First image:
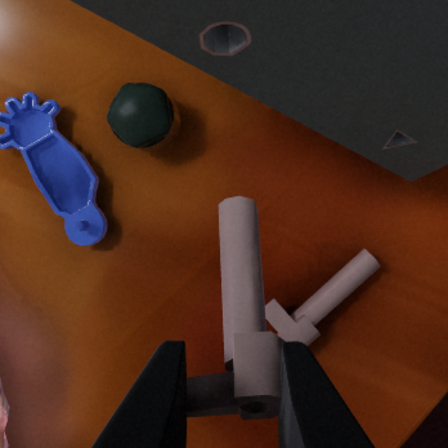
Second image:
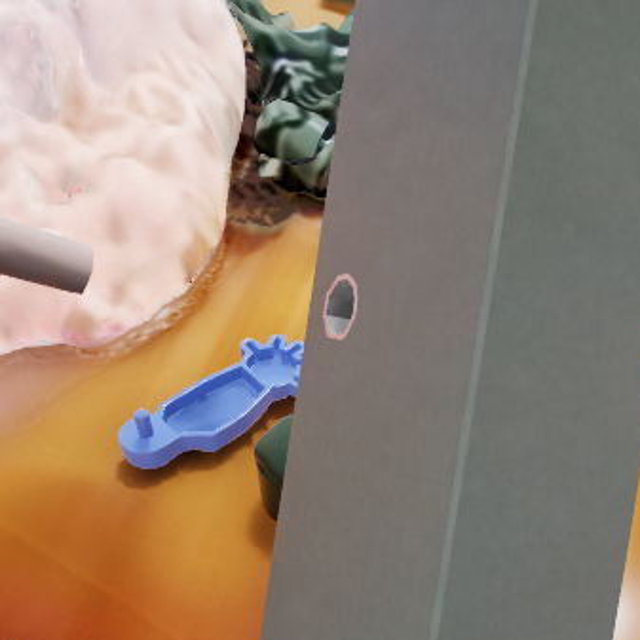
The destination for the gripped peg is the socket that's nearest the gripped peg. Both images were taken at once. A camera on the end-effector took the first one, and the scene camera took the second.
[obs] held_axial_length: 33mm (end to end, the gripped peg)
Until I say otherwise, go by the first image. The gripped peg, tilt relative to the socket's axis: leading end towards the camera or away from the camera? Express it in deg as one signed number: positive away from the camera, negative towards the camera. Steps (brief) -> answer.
Leading end at [237, 207]
30 mm back along its center line: [247, 390]
If it were straight, that would be at [251, 397]
The difference has a component of 6.1 px towards the camera
At about 1.89 px/mm, that's 6.1 / 1.89 = 3.2 mm
Its tail end leans asin(3.2 / 30) = 6° that way, so its leading end points away from the camera
Answer: +6
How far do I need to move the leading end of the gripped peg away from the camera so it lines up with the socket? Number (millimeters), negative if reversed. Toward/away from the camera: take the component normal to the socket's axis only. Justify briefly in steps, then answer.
The first image: leading end at [237, 207], socket at [224, 39]
The second image: leading end at [82, 271], socket at [339, 307]
Let g be the gap along the axis, d the offset away from the first image's camera, and s the offset to the right in the first image
s ≈ 0.1 mm
In the first image it looks 26.6 mm out along the axis: 0.77 g + 0.64 d = 26.6
In the second image it looks 2.1 mm across the axis (down is positive): 0.77 d + 0.64 s = 2.1
Solving: g = 32.3 mm, d = 2.6 mm
Answer: -2.6
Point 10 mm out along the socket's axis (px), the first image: [228, 84]
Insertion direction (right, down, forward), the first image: [-0.07, -0.85, 0.52]
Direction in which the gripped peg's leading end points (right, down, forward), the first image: [-0.05, -0.79, 0.61]
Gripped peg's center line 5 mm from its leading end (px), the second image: [37, 258]
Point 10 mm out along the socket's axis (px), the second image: [271, 292]
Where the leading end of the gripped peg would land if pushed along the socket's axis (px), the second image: [331, 321]
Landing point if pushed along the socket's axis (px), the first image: [226, 48]
